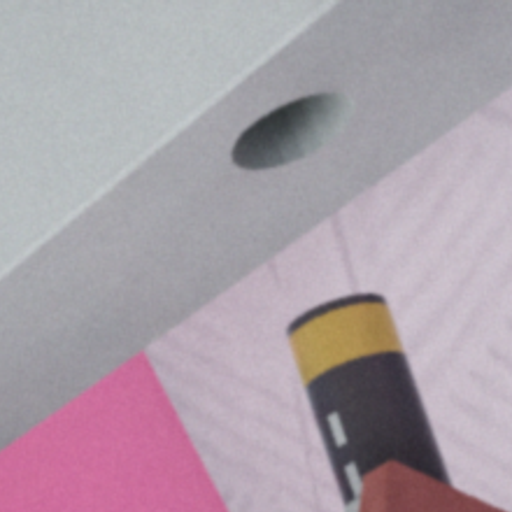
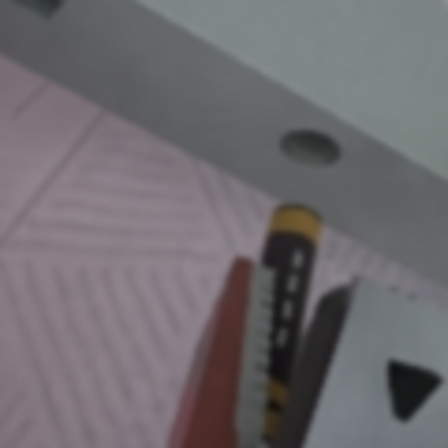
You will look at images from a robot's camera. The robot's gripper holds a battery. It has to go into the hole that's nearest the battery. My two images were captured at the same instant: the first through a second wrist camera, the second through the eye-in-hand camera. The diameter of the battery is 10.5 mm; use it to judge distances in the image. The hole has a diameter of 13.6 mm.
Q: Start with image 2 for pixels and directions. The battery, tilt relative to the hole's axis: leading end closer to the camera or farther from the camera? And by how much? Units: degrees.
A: Farther, 6.5 deg
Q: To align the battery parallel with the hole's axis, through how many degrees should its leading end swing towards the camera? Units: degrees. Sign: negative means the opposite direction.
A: +6.5
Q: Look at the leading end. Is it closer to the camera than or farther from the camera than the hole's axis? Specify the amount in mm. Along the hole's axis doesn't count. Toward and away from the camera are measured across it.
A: Closer, 5 mm
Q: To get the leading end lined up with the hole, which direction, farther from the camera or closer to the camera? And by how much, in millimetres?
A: Farther, 5 mm
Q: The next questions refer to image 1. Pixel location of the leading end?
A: x=335, y=315
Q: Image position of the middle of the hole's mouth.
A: x=293, y=132
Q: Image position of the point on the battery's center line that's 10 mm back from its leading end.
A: x=368, y=409
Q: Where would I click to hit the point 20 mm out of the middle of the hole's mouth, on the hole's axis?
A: x=376, y=308
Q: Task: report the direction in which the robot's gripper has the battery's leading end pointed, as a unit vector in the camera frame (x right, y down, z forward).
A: [-0.33, -0.93, 0.16]
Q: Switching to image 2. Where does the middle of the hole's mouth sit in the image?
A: x=310, y=148
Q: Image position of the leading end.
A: x=296, y=219
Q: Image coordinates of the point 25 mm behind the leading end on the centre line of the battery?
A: x=271, y=339
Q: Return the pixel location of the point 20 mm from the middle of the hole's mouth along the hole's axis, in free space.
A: x=291, y=232
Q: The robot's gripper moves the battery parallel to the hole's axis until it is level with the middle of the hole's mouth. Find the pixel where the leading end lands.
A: x=315, y=136
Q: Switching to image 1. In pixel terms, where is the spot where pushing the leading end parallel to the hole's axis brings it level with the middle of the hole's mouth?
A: x=252, y=137
